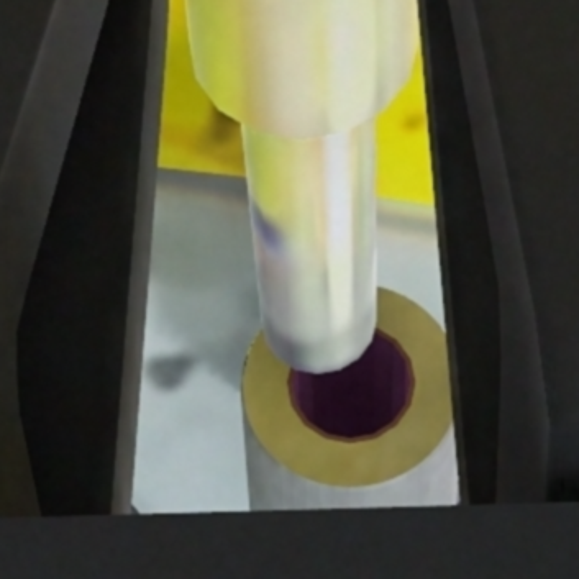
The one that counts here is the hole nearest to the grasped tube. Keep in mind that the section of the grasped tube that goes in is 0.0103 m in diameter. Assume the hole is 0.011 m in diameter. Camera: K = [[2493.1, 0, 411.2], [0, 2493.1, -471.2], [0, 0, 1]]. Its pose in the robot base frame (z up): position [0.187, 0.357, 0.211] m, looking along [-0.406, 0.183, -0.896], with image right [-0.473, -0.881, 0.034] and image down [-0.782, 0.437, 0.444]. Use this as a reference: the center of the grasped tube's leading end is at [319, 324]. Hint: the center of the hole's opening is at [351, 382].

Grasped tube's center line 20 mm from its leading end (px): [312, 195]
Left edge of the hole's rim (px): [292, 384]
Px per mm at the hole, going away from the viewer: 9.8
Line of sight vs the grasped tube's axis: 30.1°
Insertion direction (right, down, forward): [-0.01, 0.73, 0.69]
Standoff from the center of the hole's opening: 22.3 mm
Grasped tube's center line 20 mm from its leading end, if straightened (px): [315, 200]
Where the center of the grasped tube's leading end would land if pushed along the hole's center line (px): [322, 445]
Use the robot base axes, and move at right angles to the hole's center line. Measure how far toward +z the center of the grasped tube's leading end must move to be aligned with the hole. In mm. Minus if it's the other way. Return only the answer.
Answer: -5.9
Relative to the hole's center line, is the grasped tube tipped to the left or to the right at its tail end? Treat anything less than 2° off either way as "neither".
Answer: neither
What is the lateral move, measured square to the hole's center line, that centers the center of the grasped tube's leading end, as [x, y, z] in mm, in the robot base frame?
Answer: [0.3, -3.3, -5.9]
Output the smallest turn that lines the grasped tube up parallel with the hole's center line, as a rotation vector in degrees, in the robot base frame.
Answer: [0, -1, -1]
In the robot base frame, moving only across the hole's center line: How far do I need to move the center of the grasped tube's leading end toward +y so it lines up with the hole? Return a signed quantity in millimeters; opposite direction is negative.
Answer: -3.3
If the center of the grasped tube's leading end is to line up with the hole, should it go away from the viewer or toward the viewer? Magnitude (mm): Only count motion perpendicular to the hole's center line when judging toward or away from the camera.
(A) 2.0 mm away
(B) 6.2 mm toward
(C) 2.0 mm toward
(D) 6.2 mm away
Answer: D
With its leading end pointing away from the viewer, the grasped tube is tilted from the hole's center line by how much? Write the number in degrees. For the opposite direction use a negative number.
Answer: -1.3
